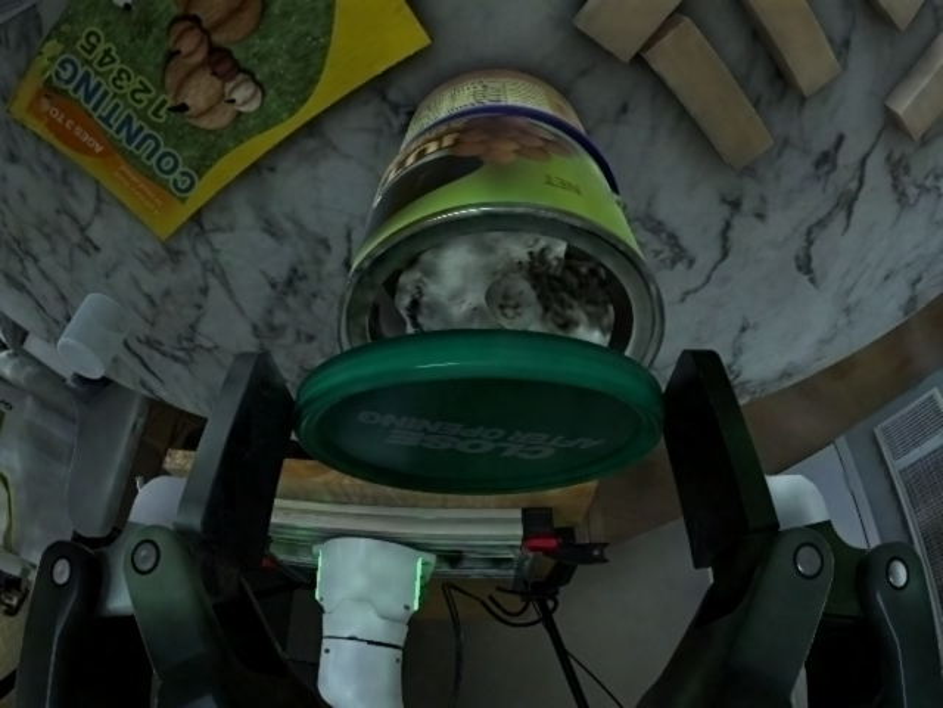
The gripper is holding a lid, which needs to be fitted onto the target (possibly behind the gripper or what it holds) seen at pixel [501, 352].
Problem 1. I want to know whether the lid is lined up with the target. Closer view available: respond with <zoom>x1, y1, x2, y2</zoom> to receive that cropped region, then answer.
<zoom>300, 0, 880, 580</zoom>
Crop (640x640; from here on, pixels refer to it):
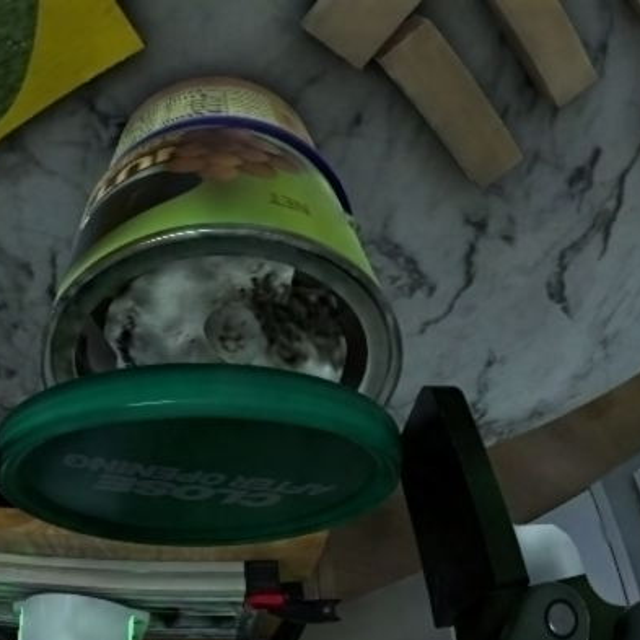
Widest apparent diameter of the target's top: 365 px
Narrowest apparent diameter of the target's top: 255 px
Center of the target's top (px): (222, 389)
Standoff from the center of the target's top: 18 mm
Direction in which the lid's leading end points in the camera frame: [0.00, -0.87, 0.49]
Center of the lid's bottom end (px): (197, 470)
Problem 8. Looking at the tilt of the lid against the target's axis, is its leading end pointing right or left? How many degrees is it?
1° left
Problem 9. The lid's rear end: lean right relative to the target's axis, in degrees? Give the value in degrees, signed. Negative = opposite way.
1
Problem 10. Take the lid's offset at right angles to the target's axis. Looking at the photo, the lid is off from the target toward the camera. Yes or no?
No
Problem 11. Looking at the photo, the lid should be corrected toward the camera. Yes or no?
Yes
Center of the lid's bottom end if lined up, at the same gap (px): (223, 455)
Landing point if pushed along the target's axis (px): (198, 405)
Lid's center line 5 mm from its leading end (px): (197, 492)
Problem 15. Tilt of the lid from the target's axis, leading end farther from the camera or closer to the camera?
Closer
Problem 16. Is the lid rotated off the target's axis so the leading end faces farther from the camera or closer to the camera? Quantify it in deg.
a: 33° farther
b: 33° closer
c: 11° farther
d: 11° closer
d
